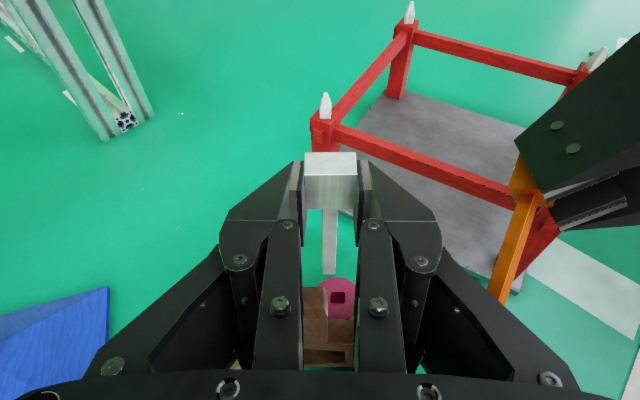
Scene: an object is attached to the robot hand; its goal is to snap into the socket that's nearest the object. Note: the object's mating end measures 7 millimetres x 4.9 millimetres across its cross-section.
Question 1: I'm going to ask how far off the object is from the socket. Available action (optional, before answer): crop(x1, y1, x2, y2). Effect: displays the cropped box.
crop(270, 220, 370, 320)
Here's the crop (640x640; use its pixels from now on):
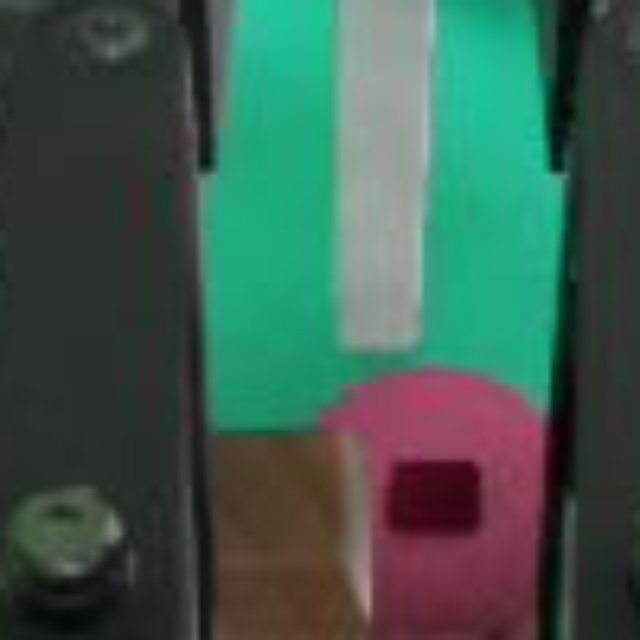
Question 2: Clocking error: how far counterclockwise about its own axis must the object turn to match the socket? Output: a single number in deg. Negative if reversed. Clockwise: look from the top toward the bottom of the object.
0
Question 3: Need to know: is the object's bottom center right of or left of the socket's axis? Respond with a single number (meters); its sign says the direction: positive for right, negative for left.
-0.006
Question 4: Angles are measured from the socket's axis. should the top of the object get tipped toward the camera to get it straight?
yes
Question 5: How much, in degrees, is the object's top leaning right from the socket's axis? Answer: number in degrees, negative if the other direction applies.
-1
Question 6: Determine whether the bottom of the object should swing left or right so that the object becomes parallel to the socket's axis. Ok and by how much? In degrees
left, 1 degree
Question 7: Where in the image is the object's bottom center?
x=376, y=336
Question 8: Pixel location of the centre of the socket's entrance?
x=432, y=497
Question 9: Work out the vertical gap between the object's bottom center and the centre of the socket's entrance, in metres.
0.035 m
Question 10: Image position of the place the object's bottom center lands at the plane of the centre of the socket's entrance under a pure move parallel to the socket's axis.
x=371, y=494
